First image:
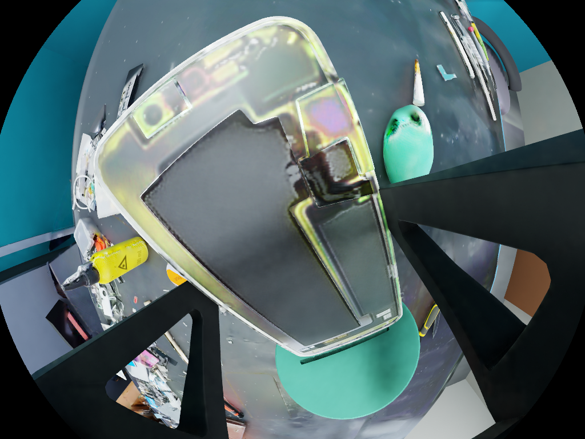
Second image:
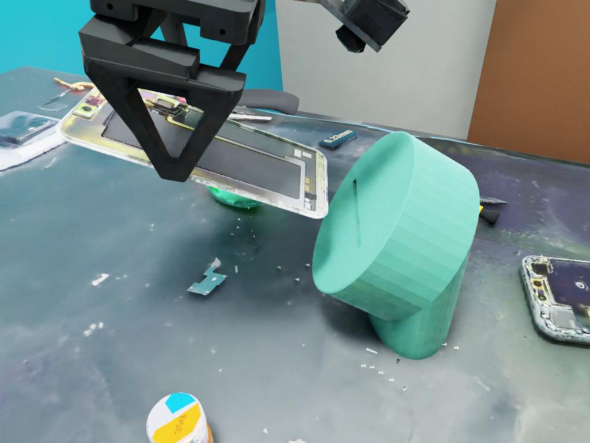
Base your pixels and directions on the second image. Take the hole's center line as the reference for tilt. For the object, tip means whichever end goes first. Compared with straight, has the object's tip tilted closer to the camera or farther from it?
Closer to the camera.
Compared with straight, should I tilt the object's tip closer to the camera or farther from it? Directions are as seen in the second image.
Farther from the camera.
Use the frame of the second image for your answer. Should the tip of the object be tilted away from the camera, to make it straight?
Yes
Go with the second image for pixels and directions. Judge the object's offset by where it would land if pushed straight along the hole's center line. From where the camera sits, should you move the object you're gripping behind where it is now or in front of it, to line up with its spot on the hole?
In front
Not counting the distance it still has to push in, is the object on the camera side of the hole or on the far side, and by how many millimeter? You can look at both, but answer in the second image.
On the far side, 6 mm.
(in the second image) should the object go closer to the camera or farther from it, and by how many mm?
closer to the camera, 6 mm
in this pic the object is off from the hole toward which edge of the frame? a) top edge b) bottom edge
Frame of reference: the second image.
a
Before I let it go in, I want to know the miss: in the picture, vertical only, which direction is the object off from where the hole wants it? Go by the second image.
Up
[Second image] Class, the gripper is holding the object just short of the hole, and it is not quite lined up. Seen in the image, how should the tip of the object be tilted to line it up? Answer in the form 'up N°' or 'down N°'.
down 8.4°
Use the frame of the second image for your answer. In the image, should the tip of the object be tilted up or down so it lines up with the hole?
down
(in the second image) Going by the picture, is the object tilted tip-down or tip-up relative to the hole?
tip-up
